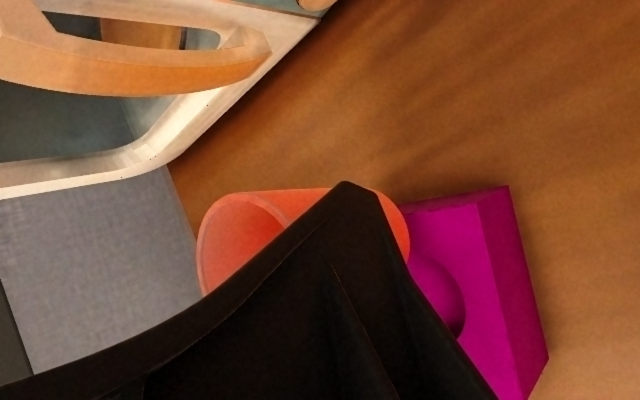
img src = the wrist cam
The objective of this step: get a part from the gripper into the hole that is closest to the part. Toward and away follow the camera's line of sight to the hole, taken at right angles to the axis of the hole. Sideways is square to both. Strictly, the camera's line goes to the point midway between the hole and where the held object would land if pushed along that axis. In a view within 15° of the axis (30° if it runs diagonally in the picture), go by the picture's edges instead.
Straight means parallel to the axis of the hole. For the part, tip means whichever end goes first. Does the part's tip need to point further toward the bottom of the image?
No
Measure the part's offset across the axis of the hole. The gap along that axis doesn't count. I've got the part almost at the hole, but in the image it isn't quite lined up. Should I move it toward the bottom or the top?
bottom
